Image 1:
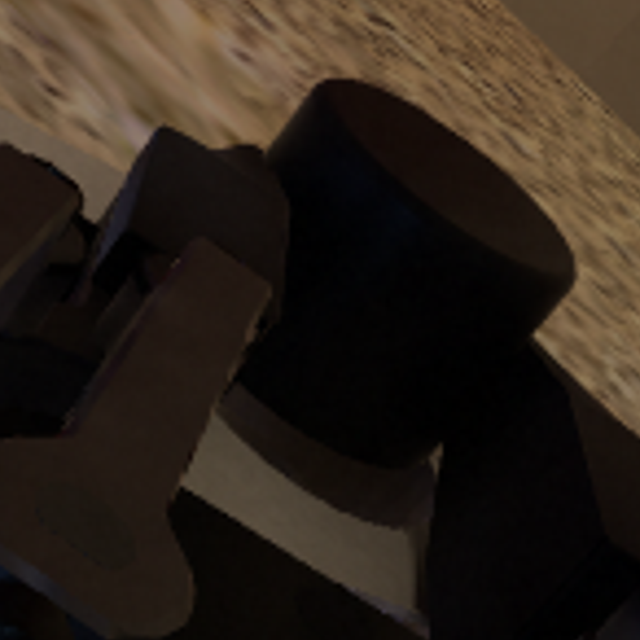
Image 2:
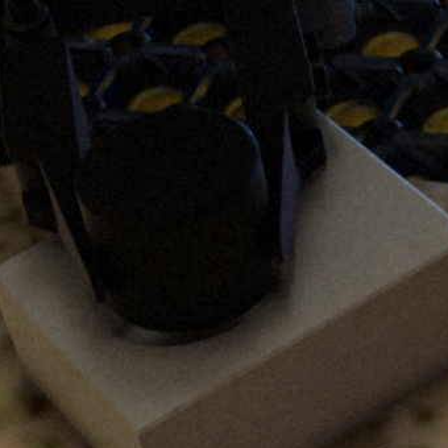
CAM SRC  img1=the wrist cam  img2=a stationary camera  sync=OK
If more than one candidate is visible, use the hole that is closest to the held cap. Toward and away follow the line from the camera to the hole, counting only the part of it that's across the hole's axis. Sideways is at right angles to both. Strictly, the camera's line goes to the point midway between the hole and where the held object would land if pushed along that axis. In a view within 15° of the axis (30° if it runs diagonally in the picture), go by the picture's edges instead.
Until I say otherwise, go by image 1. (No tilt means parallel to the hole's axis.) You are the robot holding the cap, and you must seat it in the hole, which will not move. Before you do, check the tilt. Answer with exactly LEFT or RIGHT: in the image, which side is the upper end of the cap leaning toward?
LEFT

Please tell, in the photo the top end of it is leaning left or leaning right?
left

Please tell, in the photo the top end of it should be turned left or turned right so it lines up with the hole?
right

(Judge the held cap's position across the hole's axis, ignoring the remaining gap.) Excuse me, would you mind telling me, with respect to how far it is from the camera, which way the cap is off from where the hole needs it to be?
Too far from the camera

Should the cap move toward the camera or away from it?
toward

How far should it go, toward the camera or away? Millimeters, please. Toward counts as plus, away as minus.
+1.8 mm

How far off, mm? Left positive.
1.6 mm

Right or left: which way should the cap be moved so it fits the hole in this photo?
right
